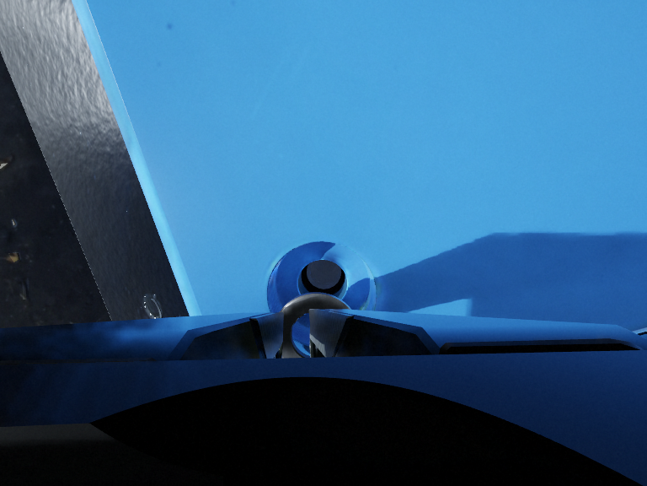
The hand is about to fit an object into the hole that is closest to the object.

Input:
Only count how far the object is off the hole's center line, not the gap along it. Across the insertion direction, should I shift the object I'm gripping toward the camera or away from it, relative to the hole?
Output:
I should shift it toward the camera.
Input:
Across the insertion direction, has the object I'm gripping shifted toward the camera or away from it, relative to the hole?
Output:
It has shifted away from the camera.
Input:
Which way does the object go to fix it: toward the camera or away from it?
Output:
Toward the camera, 11.5 mm.
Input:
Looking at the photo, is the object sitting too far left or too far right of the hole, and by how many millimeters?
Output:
Too far left, 0.7 mm
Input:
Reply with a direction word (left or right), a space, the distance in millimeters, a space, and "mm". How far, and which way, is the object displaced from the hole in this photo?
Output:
left 0.7 mm
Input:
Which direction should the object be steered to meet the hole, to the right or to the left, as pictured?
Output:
It should be steered to the right.
